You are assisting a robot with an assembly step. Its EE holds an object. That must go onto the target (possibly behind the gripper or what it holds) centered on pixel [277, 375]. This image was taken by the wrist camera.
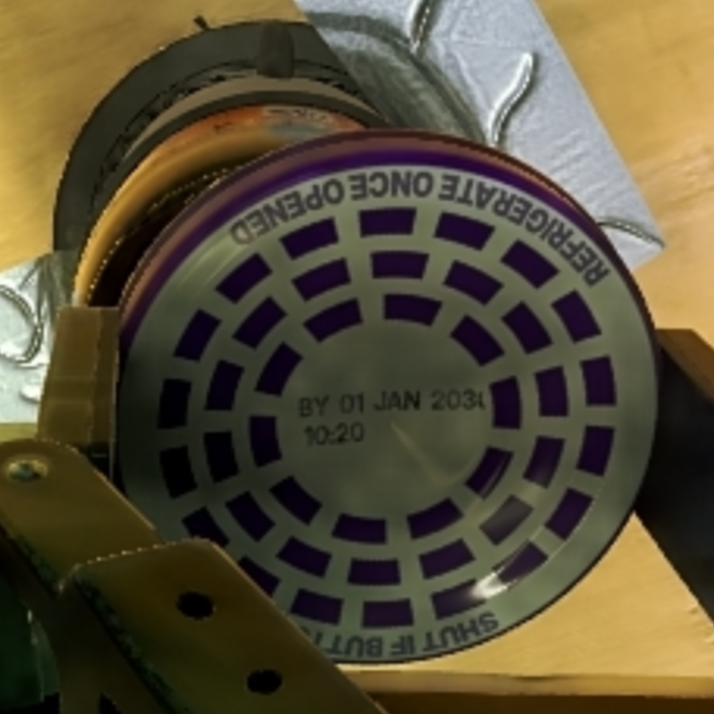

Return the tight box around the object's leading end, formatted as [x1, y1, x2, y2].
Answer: [100, 127, 644, 631]
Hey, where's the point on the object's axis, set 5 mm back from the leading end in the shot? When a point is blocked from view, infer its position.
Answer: (381, 411)
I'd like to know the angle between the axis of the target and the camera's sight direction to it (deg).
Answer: 14°
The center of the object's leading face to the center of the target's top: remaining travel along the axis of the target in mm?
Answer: Unclear from nearly end-on: probably 26 to 47 mm. A side view would help.
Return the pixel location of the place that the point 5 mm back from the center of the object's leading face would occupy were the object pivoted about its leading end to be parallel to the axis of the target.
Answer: (378, 404)
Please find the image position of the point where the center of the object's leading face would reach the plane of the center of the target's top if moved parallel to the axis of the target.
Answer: (353, 331)
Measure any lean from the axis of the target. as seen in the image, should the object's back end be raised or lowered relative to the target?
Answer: it should be raised.
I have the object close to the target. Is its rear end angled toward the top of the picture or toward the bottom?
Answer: Bottom
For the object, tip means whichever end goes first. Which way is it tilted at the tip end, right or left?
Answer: left
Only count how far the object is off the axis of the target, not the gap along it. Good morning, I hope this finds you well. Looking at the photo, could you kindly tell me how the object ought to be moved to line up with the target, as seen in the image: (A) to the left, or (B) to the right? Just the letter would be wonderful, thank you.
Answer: A
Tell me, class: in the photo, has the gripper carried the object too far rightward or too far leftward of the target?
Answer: It has carried it too far rightward.
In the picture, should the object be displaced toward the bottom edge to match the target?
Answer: Yes
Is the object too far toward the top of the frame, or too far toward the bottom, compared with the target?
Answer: Too far toward the top
